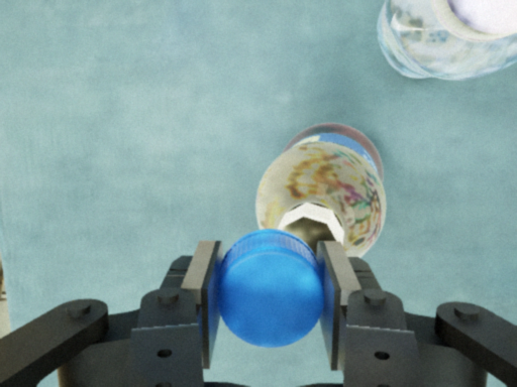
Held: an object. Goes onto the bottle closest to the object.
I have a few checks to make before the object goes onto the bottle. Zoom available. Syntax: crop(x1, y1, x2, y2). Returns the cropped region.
crop(170, 180, 360, 370)
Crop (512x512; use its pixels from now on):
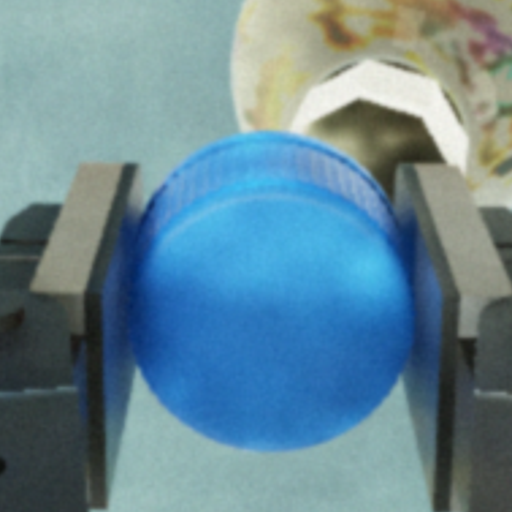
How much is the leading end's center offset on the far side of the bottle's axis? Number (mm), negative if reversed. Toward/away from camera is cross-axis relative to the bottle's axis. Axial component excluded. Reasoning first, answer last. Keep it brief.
Leading end at [268, 259], bottle at [368, 178]
Gap along the axis ≈ 28.8 mm
Pushed straight on, it lands at [305, 177]
Its miss has a component of 22.2 px away from the camera
Scale that way ≈ 7.05 px/mm
Offset = 22.2 / 7.05 = 3.1 mm
=> 3.1
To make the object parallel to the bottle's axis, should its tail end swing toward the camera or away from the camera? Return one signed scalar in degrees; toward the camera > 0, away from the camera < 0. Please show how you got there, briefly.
Leading end at [268, 259]
10 mm back along its center line: [270, 293]
If it were straight, that would be at [252, 295]
The difference has a component of 7.8 px toward the camera
At about 8.57 px/mm, that's 7.8 / 8.57 = 0.9 mm
Its tail end leans asin(0.9 / 10) = 5° that way, so its leading end points away from the camera
=> -5
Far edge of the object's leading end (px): [225, 378]
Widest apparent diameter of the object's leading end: 268 px
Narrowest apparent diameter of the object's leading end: 253 px
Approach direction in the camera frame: [0.19, -0.22, 0.96]
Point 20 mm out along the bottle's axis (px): [350, 233]
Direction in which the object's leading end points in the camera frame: [0.00, -0.20, 0.98]
